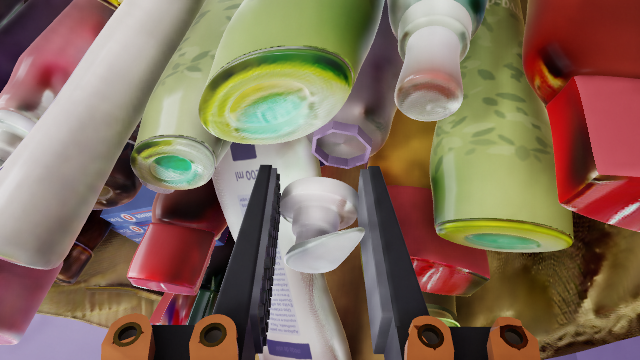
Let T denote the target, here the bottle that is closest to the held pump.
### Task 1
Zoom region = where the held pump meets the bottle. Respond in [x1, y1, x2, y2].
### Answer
[240, 50, 460, 270]
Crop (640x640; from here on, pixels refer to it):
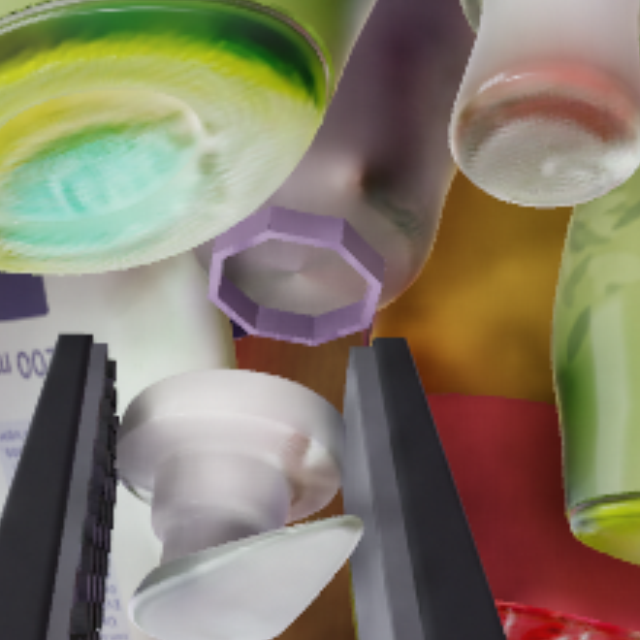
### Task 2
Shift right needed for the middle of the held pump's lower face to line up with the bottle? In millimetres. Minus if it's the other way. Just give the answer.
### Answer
4.6
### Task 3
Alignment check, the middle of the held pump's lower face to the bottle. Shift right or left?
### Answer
Right
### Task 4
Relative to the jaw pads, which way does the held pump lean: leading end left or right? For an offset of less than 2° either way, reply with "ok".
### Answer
Right
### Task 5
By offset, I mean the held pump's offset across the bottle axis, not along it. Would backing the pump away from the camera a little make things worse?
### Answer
Yes
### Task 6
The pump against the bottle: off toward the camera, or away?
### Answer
away
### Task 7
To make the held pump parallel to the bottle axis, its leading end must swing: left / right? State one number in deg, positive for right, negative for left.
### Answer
5
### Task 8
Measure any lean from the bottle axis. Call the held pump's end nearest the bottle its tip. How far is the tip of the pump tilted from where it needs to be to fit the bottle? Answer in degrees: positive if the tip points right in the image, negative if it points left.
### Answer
-5°
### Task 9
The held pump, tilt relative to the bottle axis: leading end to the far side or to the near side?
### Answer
Far side
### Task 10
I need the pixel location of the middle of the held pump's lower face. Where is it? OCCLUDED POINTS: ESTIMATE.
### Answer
(235, 429)
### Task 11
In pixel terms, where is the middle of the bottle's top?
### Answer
(292, 291)
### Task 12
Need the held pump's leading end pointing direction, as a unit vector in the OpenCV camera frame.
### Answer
[0.07, -0.81, 0.57]
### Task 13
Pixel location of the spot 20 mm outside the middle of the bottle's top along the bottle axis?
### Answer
(273, 405)
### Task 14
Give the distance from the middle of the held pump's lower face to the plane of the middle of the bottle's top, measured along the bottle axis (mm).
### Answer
22.7 mm
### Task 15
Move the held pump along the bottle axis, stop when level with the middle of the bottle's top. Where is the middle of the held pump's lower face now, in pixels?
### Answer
(259, 300)
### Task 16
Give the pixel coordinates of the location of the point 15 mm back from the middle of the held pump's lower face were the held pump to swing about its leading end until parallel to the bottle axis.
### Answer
(217, 527)
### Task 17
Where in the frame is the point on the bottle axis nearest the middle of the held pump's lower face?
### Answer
(270, 422)
